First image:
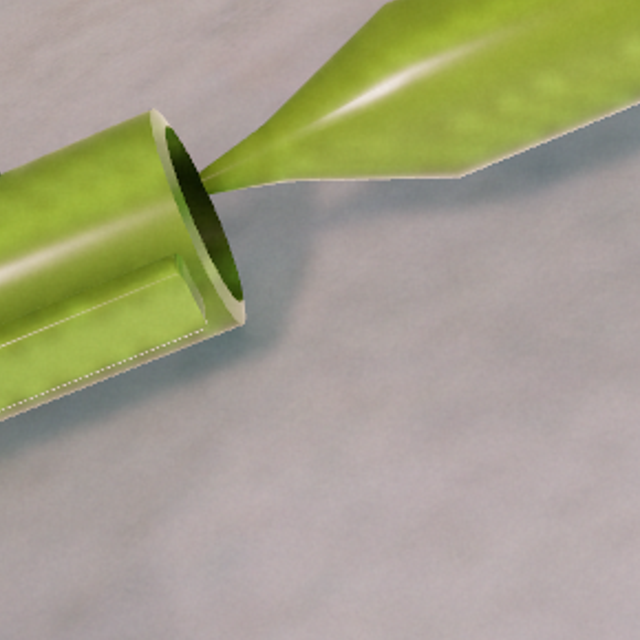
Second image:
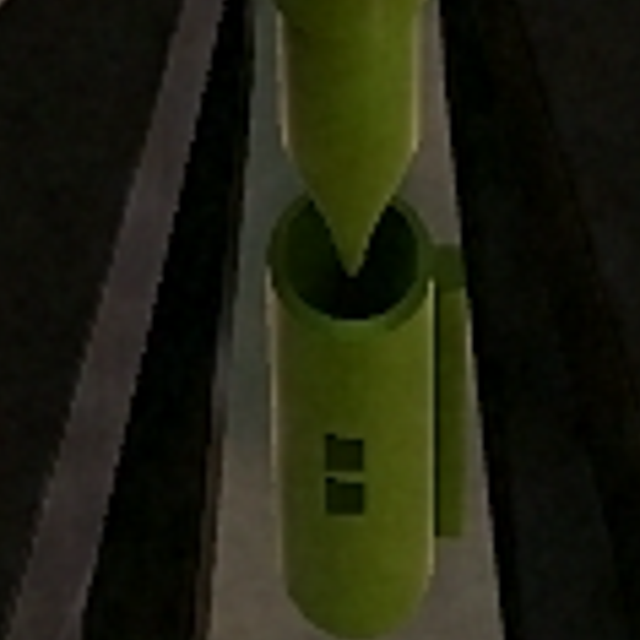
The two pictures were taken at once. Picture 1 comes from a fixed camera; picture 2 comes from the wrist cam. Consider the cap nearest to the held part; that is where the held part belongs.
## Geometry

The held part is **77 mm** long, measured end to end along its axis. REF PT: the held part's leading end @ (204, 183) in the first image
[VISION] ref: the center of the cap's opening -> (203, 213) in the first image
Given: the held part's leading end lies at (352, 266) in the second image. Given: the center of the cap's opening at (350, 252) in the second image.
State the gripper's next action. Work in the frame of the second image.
It's lined up and straight, so guide it straight in.
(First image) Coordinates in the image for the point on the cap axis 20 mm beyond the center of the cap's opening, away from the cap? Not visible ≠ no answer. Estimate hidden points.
(494, 93)
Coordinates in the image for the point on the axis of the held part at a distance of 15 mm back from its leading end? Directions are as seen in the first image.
(421, 90)
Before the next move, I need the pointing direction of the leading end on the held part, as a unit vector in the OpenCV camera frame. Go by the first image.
[-0.89, 0.39, 0.25]
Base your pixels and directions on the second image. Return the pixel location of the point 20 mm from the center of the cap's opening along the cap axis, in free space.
(347, 70)
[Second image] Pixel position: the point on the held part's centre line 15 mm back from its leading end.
(350, 129)
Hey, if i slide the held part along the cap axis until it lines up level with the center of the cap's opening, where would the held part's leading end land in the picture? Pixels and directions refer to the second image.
(352, 274)
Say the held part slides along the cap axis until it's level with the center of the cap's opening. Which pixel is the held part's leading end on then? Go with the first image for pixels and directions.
(191, 188)
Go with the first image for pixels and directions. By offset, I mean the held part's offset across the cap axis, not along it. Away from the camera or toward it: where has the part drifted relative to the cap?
Toward it
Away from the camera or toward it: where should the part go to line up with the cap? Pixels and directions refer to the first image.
Away from it
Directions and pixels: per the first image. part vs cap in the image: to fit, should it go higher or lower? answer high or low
low
